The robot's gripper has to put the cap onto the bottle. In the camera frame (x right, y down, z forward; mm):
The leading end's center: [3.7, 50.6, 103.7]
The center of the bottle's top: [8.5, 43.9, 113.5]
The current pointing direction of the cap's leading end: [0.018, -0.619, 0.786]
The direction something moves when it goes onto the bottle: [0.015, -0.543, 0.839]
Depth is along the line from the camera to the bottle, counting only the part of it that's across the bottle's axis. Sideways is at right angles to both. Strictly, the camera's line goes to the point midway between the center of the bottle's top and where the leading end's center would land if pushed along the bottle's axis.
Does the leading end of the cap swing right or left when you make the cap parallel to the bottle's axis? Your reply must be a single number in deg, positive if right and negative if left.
-0.5
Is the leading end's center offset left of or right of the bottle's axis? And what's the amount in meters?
left, 0.0047 m
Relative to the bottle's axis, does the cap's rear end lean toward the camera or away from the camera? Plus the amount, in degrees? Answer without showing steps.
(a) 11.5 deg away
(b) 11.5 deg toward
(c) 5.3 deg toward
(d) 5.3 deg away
d
